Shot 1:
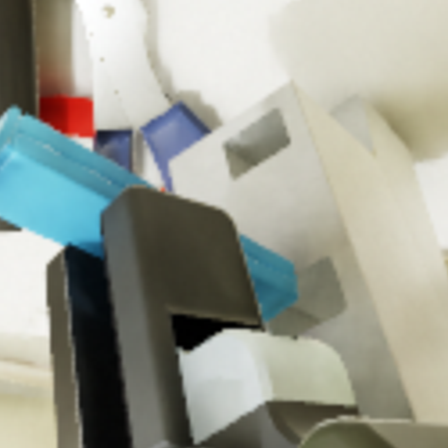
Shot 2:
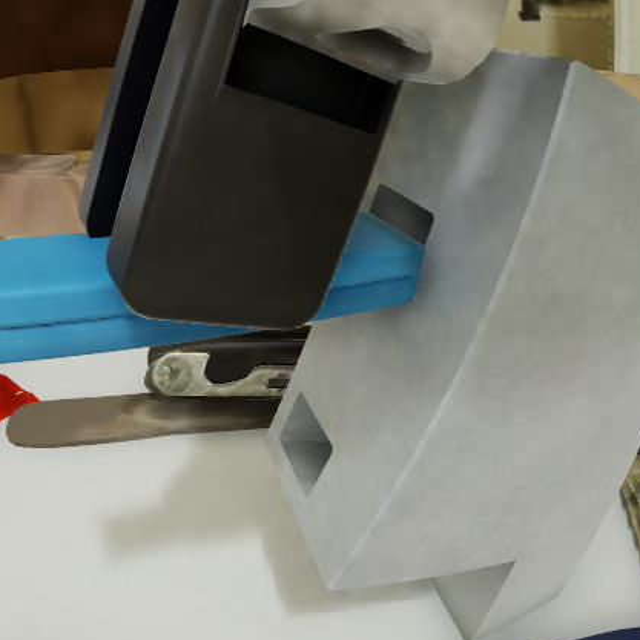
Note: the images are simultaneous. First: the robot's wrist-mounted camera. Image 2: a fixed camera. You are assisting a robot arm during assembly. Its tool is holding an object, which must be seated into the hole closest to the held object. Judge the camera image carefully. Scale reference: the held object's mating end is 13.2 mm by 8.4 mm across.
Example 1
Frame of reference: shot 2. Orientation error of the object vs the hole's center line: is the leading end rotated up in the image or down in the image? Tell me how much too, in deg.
up, 14 degrees
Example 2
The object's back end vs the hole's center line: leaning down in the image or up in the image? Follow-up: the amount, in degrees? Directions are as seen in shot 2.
down, 14 degrees
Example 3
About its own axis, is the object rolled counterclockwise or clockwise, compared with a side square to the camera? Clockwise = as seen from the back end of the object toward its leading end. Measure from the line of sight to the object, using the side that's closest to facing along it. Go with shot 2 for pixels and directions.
clockwise
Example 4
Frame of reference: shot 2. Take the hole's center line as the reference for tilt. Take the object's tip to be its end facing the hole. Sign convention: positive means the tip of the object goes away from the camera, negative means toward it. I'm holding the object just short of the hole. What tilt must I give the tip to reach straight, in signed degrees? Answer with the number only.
-7
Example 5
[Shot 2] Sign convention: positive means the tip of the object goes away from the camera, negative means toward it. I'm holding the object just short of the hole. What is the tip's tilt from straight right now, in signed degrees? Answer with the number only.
7
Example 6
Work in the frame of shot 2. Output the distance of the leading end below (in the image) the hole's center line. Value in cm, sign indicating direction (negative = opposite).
+0.29
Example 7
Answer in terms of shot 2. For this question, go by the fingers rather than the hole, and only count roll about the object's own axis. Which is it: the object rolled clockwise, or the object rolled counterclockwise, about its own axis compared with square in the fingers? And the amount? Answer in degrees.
0 degrees
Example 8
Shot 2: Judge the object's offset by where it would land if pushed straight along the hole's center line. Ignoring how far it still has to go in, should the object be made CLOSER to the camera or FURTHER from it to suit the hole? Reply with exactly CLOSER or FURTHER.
FURTHER
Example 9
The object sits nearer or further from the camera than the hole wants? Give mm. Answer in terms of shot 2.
Nearer, 3.9 mm.
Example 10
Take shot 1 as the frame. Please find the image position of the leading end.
(272, 298)
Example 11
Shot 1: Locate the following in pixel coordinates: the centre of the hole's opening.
(302, 300)
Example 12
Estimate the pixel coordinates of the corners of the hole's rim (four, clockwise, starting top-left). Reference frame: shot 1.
(260, 293), (330, 254), (348, 309), (274, 347)
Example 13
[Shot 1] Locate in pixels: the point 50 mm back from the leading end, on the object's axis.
(24, 174)
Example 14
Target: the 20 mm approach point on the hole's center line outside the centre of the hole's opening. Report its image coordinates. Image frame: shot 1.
(237, 266)
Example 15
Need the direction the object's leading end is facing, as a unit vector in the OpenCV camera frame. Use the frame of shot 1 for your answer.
[0.73, 0.48, 0.49]
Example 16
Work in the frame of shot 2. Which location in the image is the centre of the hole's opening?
(392, 233)
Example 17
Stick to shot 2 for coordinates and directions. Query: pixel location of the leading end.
(390, 255)
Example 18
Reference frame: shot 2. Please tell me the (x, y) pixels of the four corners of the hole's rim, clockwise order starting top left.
(379, 181), (435, 215), (406, 292), (356, 248)
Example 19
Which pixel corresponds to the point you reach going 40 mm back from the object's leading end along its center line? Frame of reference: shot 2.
(88, 286)
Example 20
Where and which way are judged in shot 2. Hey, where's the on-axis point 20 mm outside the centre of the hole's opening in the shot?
(265, 205)
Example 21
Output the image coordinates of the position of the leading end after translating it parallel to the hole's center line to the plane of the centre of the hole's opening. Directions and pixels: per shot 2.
(403, 257)
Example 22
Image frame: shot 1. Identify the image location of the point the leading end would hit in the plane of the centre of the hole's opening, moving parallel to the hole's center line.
(279, 302)
